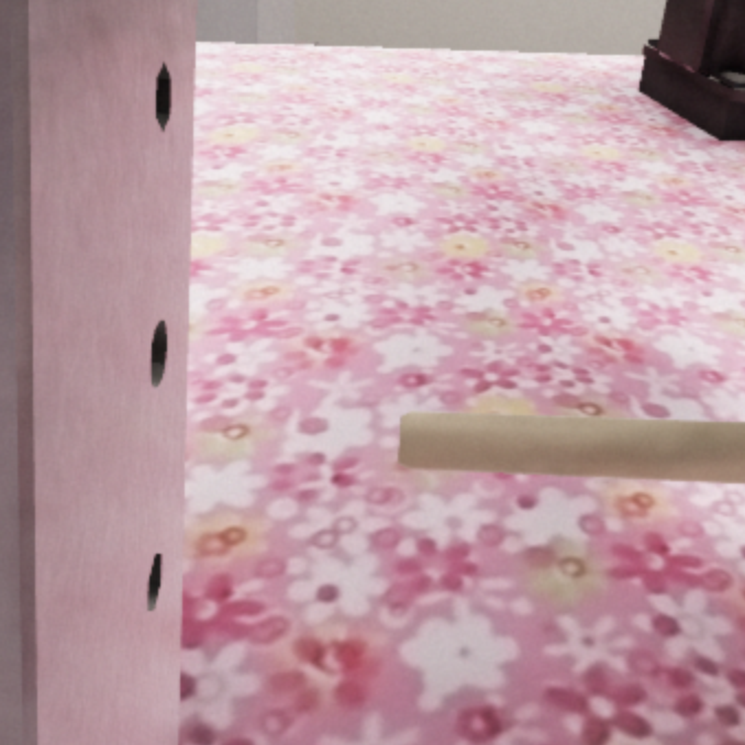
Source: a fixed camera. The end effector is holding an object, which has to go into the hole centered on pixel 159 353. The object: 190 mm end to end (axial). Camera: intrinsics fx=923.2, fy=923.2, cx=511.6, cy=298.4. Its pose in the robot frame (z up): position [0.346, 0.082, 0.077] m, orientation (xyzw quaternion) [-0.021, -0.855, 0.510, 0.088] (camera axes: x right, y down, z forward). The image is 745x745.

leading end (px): (399, 439)
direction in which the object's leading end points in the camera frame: [-0.99, -0.06, -0.13]
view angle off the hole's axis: 77.7 deg
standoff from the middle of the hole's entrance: 19.8 mm
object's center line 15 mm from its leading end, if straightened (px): (584, 448)
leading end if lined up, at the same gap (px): (402, 367)
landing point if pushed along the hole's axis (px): (138, 427)

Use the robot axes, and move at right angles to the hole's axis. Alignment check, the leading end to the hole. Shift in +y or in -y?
-y

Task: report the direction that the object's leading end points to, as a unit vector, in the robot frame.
[1.00, -0.04, -0.02]

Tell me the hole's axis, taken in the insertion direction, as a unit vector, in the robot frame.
[1.00, -0.03, 0.00]

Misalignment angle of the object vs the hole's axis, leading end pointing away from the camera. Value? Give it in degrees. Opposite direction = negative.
0.9

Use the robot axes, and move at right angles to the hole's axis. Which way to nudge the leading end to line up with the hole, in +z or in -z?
+z

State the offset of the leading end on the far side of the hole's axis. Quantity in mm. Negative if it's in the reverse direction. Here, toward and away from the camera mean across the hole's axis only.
-4.6

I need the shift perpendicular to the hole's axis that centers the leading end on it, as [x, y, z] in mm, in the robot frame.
[-0.2, -7.1, 2.2]

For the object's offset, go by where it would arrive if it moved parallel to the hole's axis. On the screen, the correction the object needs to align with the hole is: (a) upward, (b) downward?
(a) upward

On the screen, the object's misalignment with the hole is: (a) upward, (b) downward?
(b) downward
